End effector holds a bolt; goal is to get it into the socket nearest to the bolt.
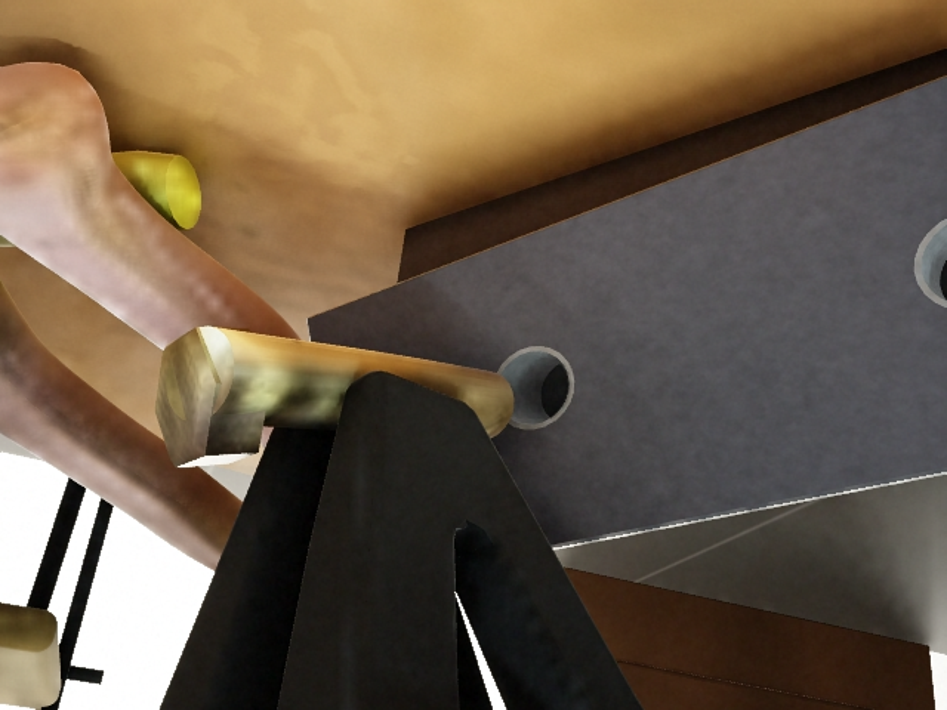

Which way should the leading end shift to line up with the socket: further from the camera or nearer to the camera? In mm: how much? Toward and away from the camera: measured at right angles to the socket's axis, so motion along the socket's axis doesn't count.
0.2 mm nearer

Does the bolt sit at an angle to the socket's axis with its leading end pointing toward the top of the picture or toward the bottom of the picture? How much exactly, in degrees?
1° down

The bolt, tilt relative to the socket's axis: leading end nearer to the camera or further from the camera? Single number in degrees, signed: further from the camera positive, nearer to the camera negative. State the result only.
-4
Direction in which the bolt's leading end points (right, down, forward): [0.60, 0.10, 0.79]
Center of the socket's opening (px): (532, 387)

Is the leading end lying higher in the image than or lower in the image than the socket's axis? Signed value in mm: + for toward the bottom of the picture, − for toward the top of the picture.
2.6

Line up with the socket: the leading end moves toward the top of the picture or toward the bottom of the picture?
Up
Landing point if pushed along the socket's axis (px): (529, 409)
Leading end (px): (488, 406)
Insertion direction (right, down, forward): [0.54, 0.08, 0.84]
